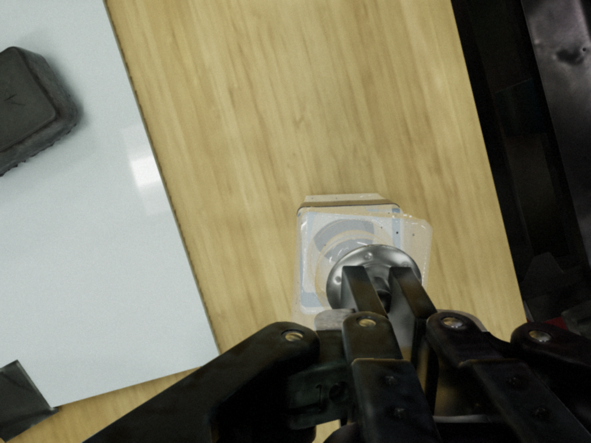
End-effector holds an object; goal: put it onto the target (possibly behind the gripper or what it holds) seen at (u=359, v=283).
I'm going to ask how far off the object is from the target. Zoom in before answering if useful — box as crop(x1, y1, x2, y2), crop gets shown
crop(140, 103, 480, 443)
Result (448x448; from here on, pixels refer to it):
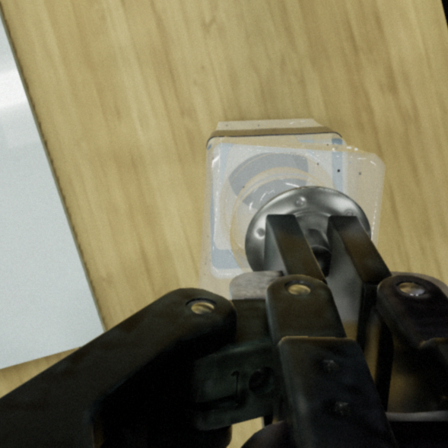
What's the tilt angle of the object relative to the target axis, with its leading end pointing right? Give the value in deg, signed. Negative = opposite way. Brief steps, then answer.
Leading end at (307, 241)
10 mm back along its center line: (314, 263)
If it were straight, that would be at (311, 251)
The difference has a component of 3.2 px right
At about 4.25 px/mm, that's 3.2 / 4.25 = 0.8 mm
Its back end leans asin(0.8 / 10) = 5° that way, so its leading end points left
Answer: -5
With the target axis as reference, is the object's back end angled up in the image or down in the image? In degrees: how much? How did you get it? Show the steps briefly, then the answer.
Leading end at (307, 241)
10 mm back along its center line: (314, 263)
If it were straight, that would be at (311, 251)
The difference has a component of 12.7 px down in the image
At about 4.13 px/mm, that's 12.7 / 4.13 = 3.1 mm
Its back end leans asin(3.1 / 10) = 18° that way, so its leading end points up in the image
Answer: down, 18 deg
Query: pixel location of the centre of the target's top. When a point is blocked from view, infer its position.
(289, 237)
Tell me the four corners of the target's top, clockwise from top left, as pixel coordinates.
(207, 143), (387, 155), (370, 329), (195, 315)
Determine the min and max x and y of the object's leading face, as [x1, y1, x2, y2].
[244, 185, 370, 294]
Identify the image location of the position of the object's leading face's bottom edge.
(303, 294)
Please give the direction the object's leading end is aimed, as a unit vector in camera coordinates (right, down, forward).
[-0.02, -0.41, 0.91]
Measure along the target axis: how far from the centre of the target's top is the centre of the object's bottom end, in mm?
Unclear from nearly end-on: about 0 to 19 mm. A look from the side would settle it.
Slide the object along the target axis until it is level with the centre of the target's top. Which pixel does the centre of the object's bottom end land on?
(305, 235)
